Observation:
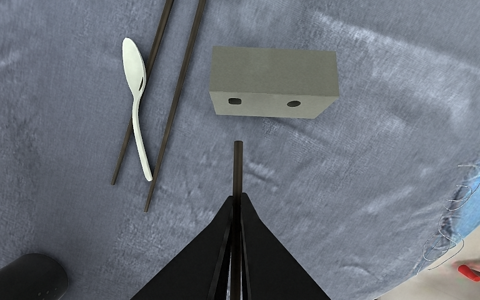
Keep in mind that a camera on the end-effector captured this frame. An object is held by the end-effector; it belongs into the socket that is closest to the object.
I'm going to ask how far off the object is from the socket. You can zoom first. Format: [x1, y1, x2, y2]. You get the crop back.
[180, 80, 290, 190]
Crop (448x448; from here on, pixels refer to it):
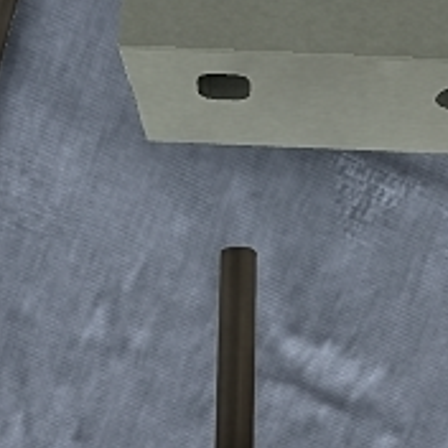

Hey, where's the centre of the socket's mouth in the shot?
[224, 87]

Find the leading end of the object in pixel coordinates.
[238, 250]

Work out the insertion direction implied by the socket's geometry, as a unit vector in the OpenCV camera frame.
[0.04, -0.98, 0.20]

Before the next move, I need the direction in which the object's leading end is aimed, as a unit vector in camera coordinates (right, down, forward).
[0.02, -0.98, 0.22]

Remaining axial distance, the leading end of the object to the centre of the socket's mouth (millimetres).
32 mm

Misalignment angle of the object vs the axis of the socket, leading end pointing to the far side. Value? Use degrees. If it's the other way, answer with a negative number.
1

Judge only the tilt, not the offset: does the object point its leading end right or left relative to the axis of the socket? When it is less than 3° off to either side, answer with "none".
none

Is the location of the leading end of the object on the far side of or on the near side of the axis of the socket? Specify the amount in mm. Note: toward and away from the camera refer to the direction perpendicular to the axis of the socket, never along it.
3 mm to the near side
